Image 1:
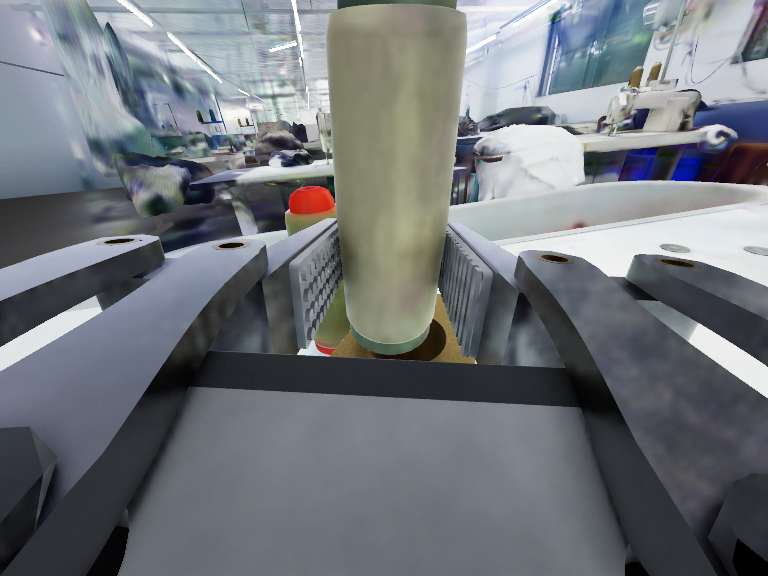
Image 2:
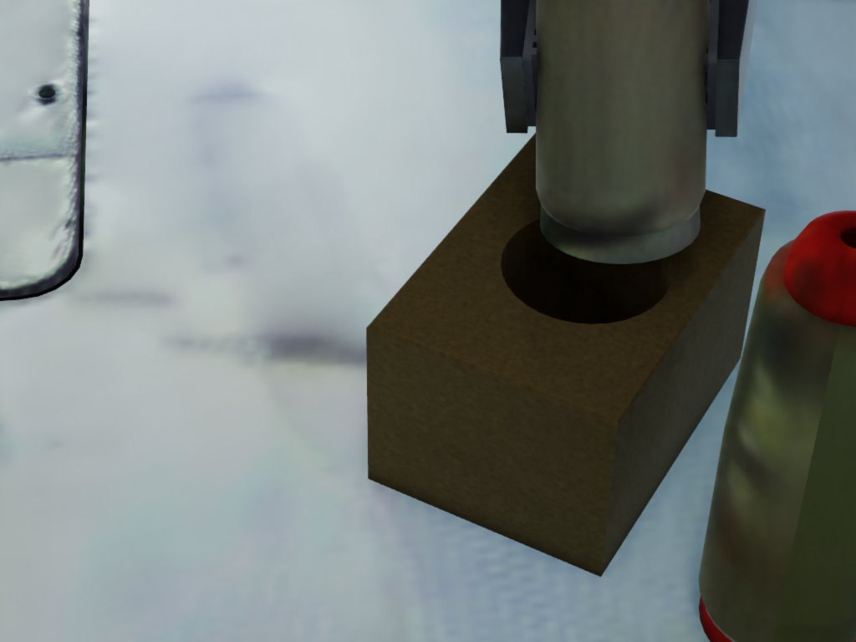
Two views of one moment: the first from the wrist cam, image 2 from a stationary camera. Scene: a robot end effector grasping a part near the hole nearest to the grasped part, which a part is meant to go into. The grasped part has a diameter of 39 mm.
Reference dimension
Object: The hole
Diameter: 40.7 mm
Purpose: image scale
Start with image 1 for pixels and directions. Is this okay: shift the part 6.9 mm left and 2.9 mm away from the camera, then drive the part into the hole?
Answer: No. That move goes the wrong way. Tilt the part's top 4° left and 10° away from the camera, pivoting on its leading end. Shift the part 6.9 mm right and 2.9 mm away from the camera. Then slide it straight in.
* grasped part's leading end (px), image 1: (389, 321)
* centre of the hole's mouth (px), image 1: (404, 335)
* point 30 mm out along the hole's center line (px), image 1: (402, 283)
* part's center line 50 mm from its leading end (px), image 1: (391, 225)
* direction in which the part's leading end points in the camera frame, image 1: [0.00, 0.76, 0.65]
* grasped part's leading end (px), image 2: (619, 223)
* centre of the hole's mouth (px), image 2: (586, 266)
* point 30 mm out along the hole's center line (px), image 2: (595, 165)
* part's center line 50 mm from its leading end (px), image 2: (622, 25)
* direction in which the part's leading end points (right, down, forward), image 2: [0.04, 0.84, 0.53]
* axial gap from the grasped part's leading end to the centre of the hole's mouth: 11.4 mm
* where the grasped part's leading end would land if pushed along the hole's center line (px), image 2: (616, 260)
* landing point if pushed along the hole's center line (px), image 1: (391, 340)
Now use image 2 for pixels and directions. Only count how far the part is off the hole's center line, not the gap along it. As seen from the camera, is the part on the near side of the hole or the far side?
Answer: far
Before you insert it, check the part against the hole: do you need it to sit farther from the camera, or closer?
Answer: Closer
